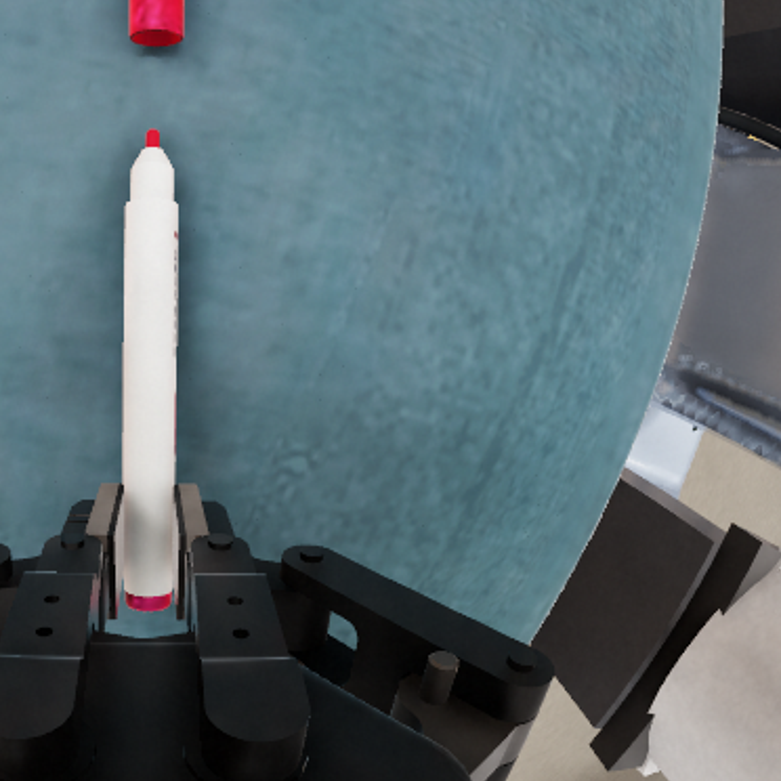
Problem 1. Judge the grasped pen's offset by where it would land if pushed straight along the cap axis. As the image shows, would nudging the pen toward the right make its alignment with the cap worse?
No
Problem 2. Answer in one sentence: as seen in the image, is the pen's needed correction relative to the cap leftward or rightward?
Its needed correction is rightward.
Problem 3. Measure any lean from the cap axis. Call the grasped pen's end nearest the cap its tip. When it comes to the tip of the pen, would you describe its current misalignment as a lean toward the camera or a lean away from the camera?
Away
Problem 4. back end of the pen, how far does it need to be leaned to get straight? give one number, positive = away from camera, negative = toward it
+15.6°
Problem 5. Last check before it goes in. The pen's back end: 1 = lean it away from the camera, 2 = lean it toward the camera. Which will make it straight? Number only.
1
